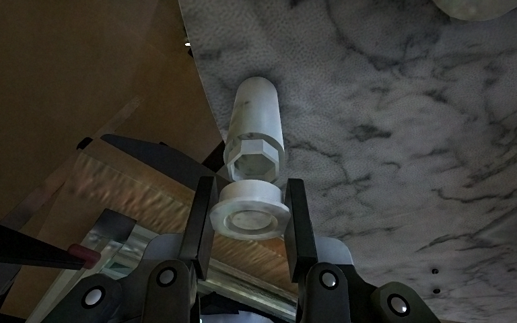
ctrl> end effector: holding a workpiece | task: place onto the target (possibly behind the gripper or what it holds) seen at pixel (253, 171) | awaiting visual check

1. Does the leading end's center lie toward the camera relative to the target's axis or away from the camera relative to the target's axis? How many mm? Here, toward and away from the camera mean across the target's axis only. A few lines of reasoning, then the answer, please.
Leading end at [251, 198], target at [253, 171]
Gap along the axis ≈ 3.6 mm
Pushed straight on, it lands at [252, 192]
Its miss has a component of 20.6 px away from the camera
Scale that way ≈ 1.67 px/mm
Offset = 20.6 / 1.67 = 12.3 mm
=> Away, 12.3 mm
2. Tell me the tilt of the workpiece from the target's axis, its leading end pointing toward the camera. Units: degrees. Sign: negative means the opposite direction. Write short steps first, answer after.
If it were straight, the workpiece would be seen about 47° from end-on
It's seen about 58° from end-on
Its back end leans 58 - 47 = 11° away from the camera, so its leading end points toward the camera
=> 11
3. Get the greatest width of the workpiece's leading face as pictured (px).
64 px
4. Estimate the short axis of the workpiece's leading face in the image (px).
35 px
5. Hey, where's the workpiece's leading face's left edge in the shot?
[219, 197]
